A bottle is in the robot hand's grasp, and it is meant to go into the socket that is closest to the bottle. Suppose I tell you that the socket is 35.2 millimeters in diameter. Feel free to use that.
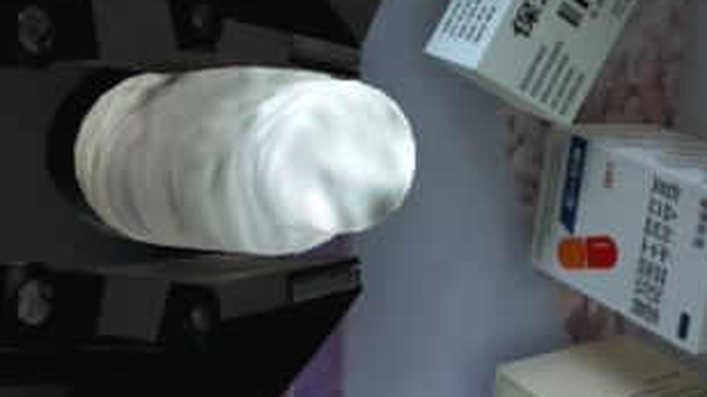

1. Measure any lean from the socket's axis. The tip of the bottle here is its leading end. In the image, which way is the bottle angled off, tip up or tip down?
Tip down
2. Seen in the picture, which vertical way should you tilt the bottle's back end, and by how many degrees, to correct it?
Down, 12°
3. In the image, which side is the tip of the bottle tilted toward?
Left
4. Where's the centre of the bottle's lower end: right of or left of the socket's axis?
left
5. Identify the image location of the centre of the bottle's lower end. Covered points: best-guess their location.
(165, 157)
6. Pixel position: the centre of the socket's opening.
(166, 147)
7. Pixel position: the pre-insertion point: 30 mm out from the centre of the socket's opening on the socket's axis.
(220, 195)
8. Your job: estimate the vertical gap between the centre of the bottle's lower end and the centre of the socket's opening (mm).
6 mm
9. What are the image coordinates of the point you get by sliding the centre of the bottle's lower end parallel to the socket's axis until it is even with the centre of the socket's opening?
(156, 149)
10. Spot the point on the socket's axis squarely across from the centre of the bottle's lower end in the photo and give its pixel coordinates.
(175, 155)
